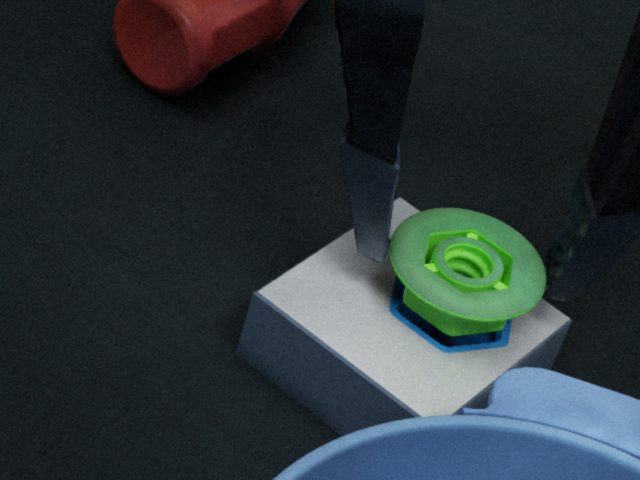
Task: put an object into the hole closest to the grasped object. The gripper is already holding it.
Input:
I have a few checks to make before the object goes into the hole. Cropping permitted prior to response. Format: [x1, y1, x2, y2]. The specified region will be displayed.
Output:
[350, 230, 580, 460]
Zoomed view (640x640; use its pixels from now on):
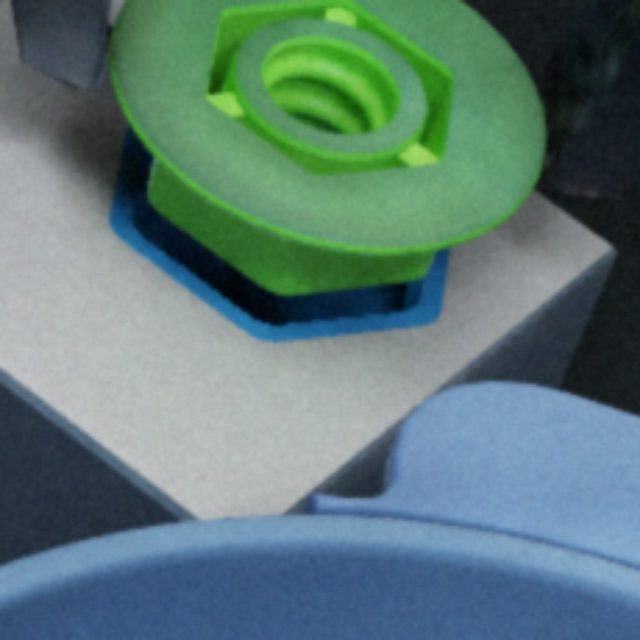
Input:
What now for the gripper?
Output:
It's lined up and straight, so slide it straight in.
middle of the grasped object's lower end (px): [294, 188]
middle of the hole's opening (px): [284, 211]
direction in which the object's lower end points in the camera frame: [-0.21, 0.73, 0.65]
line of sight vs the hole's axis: 49°
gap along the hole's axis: 3 mm
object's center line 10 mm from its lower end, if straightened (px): [327, 102]
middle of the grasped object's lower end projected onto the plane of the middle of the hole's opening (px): [285, 213]
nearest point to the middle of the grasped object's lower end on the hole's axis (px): [293, 186]
